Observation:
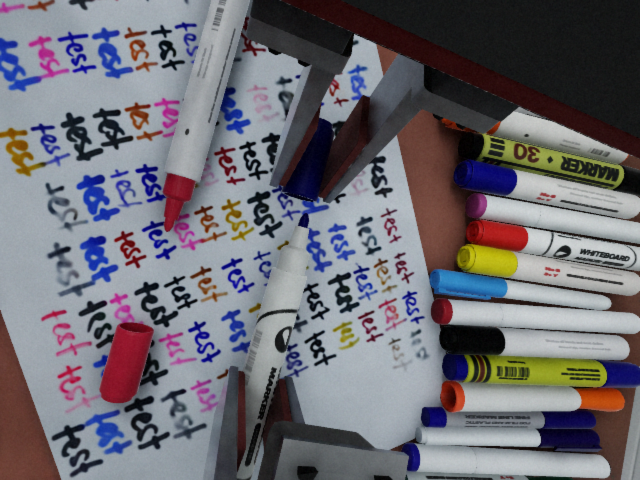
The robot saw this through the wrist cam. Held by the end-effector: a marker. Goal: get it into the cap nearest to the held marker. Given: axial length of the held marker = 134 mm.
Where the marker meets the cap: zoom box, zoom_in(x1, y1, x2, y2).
zoom_in(250, 170, 350, 270)
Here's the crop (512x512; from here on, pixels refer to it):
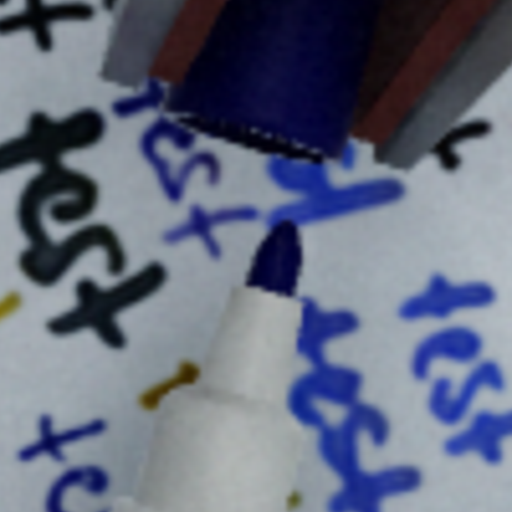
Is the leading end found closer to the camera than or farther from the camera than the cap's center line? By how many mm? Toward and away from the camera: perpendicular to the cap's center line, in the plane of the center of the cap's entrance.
Hard to tell from this view: somewhere between 10.0 mm closer and 6.0 mm farther. I'd look again from closer, or from another side.
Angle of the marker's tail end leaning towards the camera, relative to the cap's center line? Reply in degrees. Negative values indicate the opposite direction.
2
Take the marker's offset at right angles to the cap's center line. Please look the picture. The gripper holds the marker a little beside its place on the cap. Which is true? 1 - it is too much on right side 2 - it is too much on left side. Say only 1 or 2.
1
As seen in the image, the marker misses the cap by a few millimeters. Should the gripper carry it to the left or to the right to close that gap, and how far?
To the left, 5.1 mm
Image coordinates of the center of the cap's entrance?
[250, 139]
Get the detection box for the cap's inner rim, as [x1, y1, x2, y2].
[174, 116, 326, 161]
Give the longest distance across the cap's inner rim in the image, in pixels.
158 px
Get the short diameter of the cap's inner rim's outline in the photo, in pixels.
17 px
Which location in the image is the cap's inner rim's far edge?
[249, 148]
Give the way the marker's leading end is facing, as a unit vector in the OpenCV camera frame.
[0.27, -0.96, 0.05]
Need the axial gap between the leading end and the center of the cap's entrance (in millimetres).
5.8 mm
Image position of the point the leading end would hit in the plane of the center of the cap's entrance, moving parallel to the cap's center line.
[307, 153]
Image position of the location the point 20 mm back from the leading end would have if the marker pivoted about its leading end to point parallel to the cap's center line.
[228, 443]
